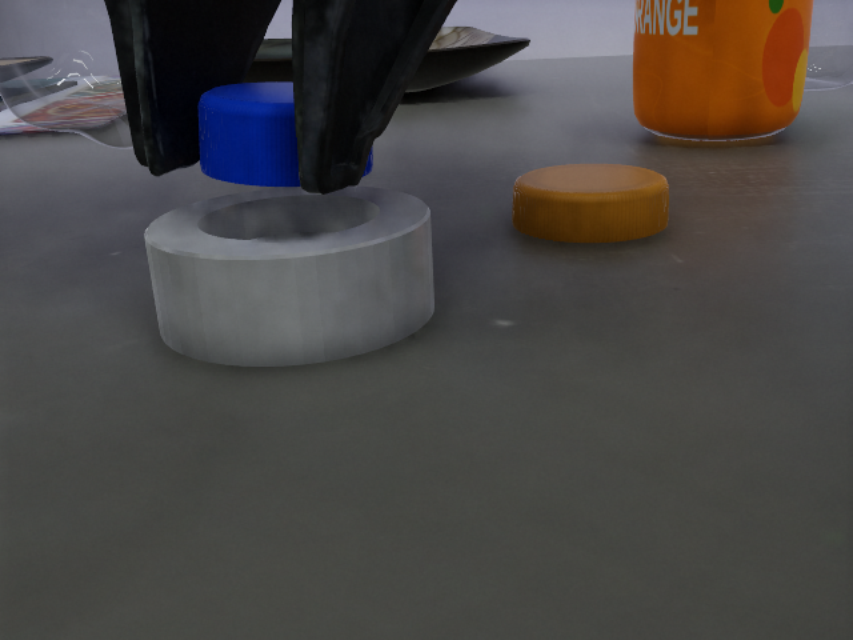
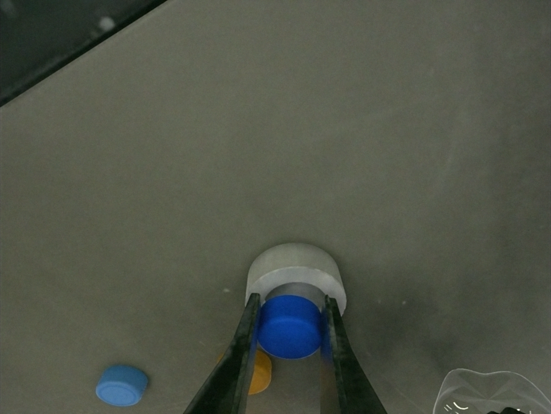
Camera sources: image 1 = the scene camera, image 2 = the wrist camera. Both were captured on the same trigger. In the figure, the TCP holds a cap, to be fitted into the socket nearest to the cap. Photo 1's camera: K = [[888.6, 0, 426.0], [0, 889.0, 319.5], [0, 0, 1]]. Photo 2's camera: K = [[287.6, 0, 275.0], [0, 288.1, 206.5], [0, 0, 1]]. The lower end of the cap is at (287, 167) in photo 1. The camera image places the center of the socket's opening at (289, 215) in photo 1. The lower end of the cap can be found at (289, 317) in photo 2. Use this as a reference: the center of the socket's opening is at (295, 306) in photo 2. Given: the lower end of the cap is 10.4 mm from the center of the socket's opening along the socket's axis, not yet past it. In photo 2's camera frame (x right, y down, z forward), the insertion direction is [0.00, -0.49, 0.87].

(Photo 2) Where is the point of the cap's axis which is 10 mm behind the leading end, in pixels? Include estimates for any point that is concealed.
(289, 334)
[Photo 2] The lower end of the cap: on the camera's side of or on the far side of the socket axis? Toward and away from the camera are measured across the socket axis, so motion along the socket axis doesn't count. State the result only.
camera's side
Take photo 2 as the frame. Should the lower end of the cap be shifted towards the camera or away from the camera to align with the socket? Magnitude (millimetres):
away, 4.2 mm
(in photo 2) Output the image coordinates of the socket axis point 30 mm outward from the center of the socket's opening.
(300, 359)
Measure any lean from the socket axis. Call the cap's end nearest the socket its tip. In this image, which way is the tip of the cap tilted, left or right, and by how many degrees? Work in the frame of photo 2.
Right, 4.4 degrees
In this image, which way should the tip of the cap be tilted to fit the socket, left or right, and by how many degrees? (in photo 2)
Left, 4.4 degrees
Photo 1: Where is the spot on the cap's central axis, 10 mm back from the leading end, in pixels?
(286, 111)
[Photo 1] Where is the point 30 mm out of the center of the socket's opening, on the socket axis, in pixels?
(273, 54)
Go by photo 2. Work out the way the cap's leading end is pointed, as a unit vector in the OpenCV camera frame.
[0.07, -0.50, 0.86]
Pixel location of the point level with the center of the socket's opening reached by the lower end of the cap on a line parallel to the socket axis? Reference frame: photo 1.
(293, 221)
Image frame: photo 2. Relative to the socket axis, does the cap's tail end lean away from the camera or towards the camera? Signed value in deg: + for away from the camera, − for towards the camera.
+0.7
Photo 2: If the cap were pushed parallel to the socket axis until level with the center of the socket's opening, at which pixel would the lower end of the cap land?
(289, 300)
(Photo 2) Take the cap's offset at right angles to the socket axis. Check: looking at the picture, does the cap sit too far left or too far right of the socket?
Too far left
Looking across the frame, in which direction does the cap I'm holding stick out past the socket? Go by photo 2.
To the left.
